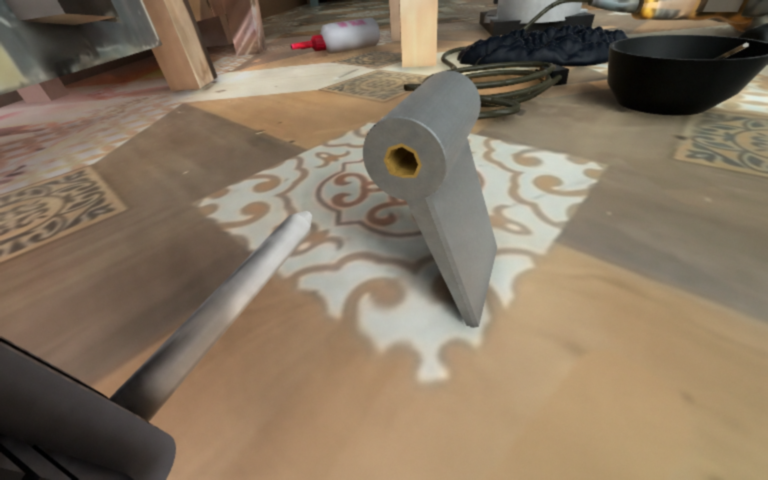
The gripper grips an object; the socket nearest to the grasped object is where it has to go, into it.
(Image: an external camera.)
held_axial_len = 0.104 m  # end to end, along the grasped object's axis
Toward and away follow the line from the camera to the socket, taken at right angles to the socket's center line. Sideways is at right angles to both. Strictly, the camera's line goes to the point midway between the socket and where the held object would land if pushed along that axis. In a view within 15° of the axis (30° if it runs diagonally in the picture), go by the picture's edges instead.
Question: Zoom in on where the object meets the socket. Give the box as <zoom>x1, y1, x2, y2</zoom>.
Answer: <zoom>130, 30, 460, 360</zoom>
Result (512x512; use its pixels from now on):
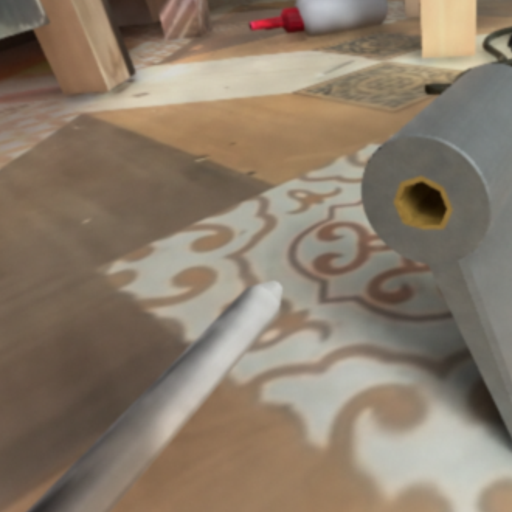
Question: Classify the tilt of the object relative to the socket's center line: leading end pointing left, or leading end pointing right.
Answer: left
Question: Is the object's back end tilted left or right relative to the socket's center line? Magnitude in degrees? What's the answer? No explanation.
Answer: right, 2 degrees
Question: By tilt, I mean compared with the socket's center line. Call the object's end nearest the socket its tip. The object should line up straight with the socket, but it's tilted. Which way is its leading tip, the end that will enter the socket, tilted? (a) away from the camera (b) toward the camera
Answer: b
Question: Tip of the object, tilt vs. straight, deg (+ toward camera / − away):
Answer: 2°
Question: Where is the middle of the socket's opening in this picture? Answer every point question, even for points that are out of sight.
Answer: (422, 206)
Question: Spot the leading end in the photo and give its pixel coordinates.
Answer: (276, 286)
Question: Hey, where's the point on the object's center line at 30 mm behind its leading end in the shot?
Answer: (101, 477)
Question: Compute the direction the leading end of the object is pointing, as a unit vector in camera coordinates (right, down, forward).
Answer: [0.39, -0.65, 0.65]
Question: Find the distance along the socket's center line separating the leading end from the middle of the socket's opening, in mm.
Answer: 28.8 mm
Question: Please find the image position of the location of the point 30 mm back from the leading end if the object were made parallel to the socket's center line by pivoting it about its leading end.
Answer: (92, 468)
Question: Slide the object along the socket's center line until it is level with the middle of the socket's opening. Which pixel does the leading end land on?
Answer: (368, 194)
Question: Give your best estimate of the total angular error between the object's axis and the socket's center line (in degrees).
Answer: 3 degrees
